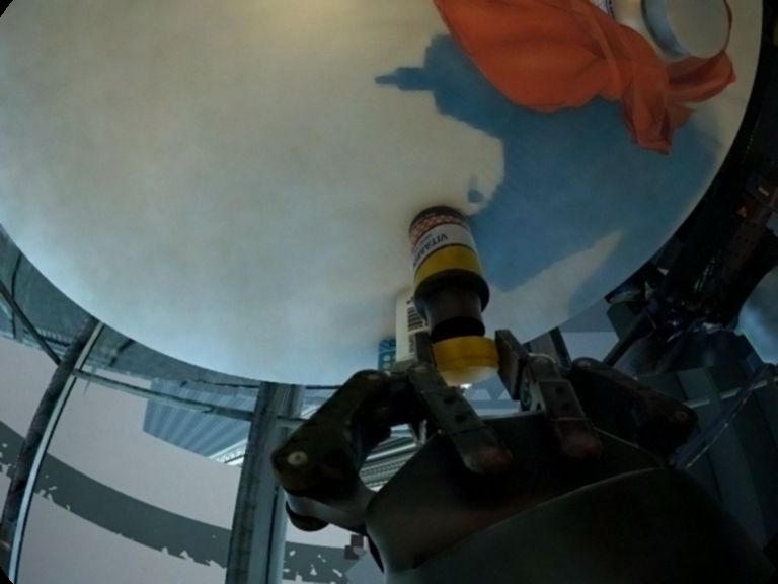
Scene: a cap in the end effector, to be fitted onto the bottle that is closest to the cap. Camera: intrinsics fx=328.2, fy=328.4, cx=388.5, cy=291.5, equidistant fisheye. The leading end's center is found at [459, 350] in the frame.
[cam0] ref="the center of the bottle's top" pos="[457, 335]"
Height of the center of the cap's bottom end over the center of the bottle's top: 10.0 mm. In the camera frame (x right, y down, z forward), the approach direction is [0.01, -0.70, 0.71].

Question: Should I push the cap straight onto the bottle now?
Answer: No. Tilt the cap's back end 15° nearer to the camera, pivoting on its leading end. Then push it straight on.
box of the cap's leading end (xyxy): [423, 335, 496, 361]
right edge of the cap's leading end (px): [496, 344]
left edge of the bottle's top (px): [429, 339]
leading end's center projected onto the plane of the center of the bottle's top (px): [457, 335]
